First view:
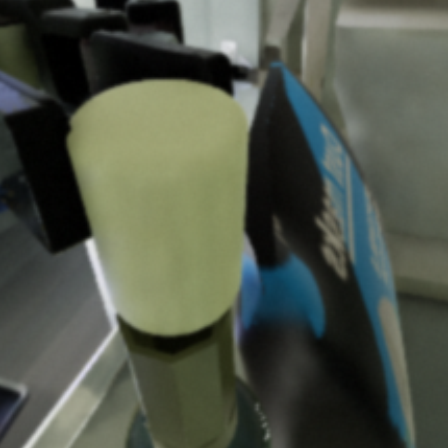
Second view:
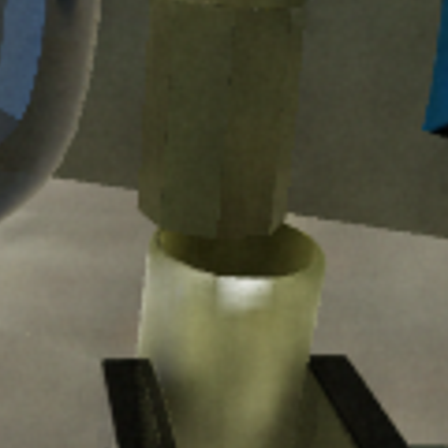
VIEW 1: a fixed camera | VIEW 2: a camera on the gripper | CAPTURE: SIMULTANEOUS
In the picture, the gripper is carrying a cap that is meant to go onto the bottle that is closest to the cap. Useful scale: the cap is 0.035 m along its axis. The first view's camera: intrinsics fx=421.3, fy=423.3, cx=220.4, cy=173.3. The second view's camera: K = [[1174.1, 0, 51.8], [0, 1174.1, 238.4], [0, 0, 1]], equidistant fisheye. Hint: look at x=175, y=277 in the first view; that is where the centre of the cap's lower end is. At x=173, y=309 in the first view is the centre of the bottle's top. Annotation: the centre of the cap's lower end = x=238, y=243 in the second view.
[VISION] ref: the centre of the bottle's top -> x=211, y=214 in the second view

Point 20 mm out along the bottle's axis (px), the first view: x=158, y=224
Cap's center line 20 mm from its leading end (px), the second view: x=224, y=367
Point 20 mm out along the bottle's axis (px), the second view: x=200, y=343
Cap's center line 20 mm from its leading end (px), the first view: x=168, y=194
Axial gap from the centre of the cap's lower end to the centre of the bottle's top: 3 mm
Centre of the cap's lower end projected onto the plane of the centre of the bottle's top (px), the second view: x=240, y=222
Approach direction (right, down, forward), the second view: [0.04, -0.94, -0.35]
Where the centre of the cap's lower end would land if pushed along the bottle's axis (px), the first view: x=177, y=288
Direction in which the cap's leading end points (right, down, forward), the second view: [0.03, -0.91, -0.42]
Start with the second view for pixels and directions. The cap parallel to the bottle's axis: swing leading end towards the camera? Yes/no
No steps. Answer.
No
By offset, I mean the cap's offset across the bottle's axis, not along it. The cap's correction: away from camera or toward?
Away from the camera.
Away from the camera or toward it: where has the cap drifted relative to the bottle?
Toward it
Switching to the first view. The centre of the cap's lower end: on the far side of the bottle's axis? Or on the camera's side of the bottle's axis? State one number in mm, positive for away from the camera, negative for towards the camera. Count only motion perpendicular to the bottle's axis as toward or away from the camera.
5
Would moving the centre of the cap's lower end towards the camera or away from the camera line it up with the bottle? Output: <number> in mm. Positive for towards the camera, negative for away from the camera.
5
